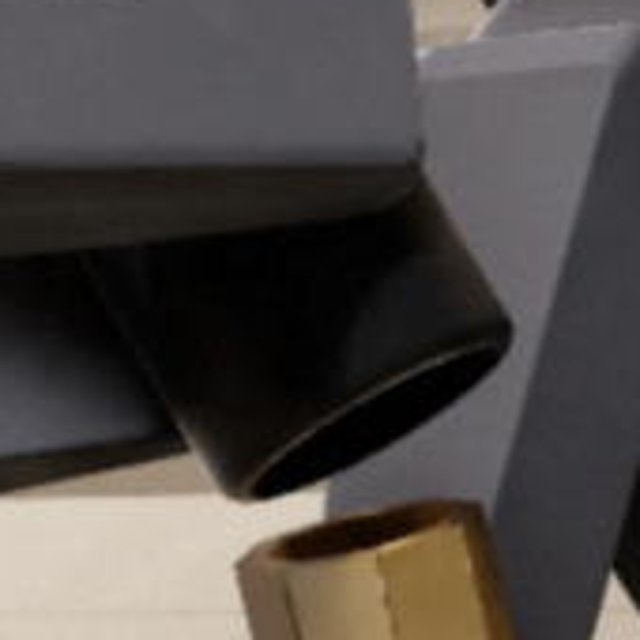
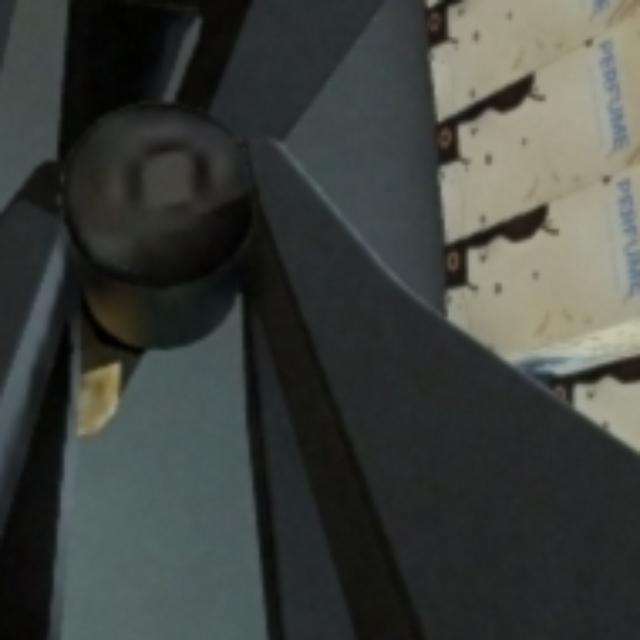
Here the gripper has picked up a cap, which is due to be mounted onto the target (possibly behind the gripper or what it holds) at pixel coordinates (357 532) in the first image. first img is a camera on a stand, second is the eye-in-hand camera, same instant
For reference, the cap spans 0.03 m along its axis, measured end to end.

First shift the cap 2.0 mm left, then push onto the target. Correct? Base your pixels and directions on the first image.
Not yet. Tilt the cap's rear end 17.0° right and 21.0° to the near side, pivoting on its leading end. Then make that move, and guide it straight on.
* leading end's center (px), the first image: (375, 424)
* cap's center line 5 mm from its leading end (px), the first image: (321, 331)
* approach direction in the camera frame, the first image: [0.20, 0.94, 0.28]
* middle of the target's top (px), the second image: (131, 299)
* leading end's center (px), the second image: (161, 275)
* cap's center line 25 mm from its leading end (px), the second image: (159, 205)
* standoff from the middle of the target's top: 4.7 mm
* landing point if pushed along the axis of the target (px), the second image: (141, 284)
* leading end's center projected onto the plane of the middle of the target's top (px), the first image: (398, 522)
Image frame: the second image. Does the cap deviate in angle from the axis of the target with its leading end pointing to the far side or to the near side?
far side
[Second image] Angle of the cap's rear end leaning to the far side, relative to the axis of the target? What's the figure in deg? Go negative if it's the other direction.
-24.0
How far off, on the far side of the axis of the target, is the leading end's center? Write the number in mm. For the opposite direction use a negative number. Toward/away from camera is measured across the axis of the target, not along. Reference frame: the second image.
1.7
